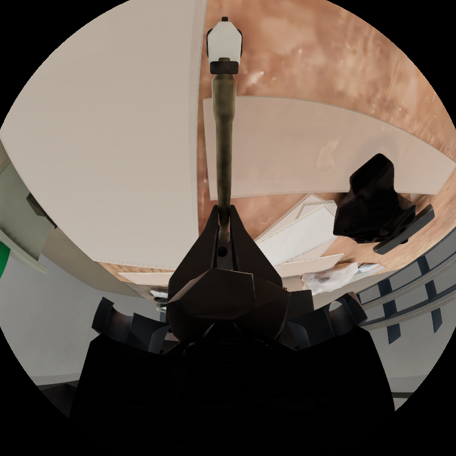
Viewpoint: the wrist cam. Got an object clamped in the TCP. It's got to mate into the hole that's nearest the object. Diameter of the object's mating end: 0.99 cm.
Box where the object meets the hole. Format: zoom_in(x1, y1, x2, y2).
zoom_in(170, 190, 270, 290)
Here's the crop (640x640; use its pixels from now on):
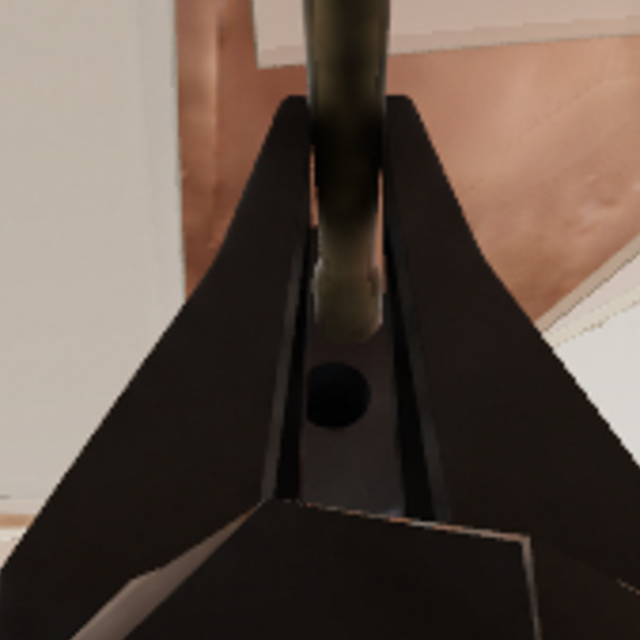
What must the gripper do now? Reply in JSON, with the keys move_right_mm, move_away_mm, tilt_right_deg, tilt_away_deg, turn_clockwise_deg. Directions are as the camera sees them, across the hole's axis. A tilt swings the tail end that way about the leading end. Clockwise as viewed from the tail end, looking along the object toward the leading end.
{"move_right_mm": -2.3, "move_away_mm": -2.6, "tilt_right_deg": 1, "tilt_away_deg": -4, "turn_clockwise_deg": 0}
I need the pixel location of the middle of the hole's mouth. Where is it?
(333, 395)
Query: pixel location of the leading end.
(348, 318)
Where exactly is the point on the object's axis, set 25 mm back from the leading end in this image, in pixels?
(347, 210)
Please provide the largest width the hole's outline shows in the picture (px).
75
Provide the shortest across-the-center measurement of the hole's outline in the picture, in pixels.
67
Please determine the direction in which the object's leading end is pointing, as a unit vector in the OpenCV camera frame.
[-0.01, 0.62, 0.78]
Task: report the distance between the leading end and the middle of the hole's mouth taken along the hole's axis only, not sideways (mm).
20
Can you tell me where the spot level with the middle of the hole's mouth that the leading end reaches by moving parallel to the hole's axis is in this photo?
(347, 381)
